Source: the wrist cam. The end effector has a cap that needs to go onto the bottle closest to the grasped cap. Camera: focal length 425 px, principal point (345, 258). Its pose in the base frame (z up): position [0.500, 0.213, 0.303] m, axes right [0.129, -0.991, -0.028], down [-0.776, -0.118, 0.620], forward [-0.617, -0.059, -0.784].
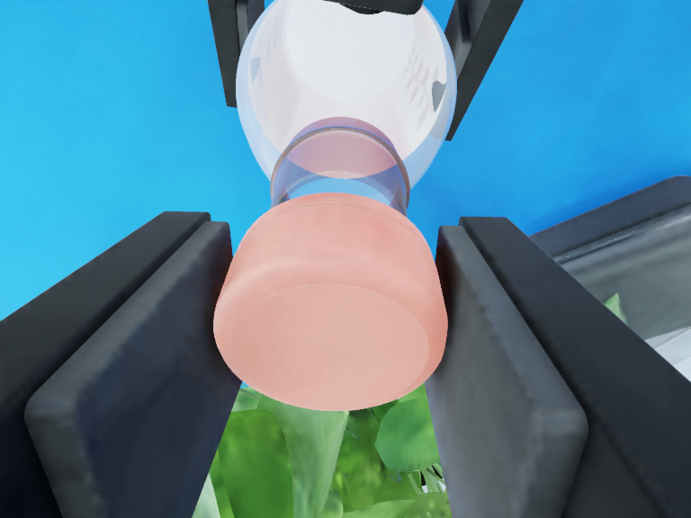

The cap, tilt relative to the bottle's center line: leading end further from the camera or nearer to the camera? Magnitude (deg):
1° nearer
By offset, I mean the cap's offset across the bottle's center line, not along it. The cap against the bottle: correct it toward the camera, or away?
away
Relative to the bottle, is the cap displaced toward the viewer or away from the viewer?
Toward the viewer
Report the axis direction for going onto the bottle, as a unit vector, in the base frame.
[0.00, 0.00, -1.00]
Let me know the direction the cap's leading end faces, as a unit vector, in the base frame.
[0.02, 0.01, -1.00]
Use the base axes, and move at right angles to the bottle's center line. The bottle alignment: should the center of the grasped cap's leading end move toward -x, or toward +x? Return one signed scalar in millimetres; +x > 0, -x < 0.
-1.8
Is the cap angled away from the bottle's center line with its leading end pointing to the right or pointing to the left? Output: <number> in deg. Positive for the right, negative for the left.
0
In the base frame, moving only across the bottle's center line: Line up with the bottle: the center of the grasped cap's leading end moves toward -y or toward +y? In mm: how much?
0.0 mm
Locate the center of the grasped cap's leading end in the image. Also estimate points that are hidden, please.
(335, 274)
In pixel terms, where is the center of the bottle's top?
(337, 233)
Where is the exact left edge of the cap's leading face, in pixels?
(237, 268)
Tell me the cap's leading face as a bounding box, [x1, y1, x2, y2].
[237, 189, 433, 338]
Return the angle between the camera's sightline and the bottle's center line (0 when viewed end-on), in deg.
35
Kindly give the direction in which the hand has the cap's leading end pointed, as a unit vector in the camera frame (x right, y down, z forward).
[0.02, -0.64, 0.77]
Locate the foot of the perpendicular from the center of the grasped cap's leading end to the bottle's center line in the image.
(333, 283)
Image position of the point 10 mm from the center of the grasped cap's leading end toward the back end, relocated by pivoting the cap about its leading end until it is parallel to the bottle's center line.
(331, 323)
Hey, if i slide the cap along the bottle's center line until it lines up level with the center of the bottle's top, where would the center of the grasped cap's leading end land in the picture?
(338, 225)
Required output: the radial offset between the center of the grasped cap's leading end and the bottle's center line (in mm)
1.8
